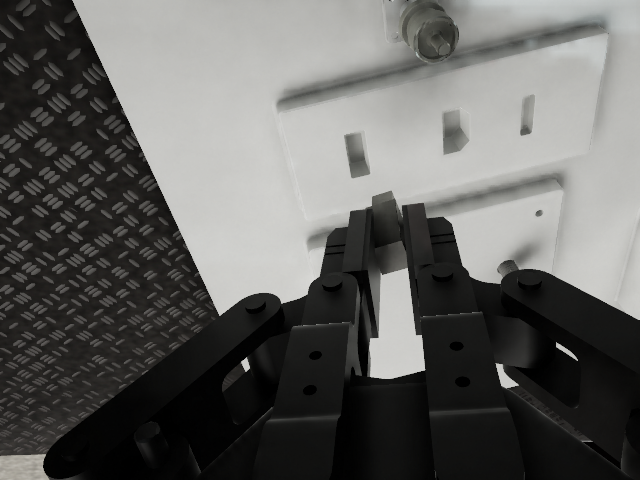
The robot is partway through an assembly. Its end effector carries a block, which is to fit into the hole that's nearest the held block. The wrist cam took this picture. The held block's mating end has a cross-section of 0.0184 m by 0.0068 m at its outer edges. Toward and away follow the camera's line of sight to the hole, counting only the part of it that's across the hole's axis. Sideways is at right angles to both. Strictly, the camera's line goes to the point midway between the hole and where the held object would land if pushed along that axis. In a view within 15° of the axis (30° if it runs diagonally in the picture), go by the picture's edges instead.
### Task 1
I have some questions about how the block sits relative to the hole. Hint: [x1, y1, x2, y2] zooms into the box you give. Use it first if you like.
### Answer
[270, 80, 480, 290]
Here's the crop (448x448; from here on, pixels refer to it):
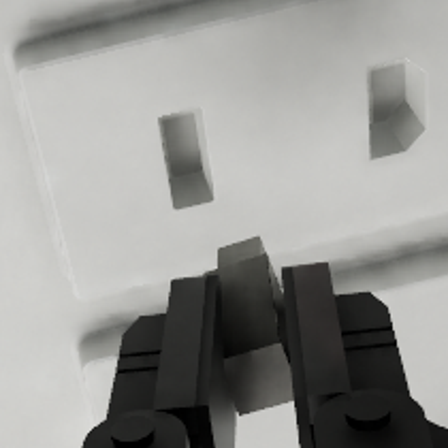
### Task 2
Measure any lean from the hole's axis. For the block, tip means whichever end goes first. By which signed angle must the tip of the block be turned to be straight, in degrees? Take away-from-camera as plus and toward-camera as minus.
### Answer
-14.4°
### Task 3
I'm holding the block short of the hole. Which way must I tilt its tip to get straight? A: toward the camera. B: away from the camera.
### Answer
A
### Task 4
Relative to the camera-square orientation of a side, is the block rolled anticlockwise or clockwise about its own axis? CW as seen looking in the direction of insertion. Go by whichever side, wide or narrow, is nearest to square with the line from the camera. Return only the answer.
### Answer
anticlockwise
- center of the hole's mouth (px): (187, 160)
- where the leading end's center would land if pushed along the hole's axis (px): (214, 184)
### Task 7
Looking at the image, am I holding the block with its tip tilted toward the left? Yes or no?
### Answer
No
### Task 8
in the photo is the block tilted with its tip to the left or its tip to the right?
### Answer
right
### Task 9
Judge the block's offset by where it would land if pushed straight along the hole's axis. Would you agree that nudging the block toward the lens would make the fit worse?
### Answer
No
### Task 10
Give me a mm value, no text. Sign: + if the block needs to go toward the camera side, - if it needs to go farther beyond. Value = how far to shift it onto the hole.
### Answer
6.8
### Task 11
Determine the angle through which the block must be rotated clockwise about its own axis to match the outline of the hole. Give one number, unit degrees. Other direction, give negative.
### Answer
12.2
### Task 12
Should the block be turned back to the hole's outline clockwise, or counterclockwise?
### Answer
clockwise
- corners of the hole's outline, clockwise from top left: (158, 117), (202, 107), (215, 201), (174, 210)
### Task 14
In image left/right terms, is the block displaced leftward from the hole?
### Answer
No
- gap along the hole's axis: 30.6 mm
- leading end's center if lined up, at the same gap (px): (228, 267)
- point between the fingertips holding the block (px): (258, 351)
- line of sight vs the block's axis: 28.8 deg
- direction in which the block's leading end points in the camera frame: [0.10, -0.52, 0.85]
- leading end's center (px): (257, 291)
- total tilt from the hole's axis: 17.5 deg
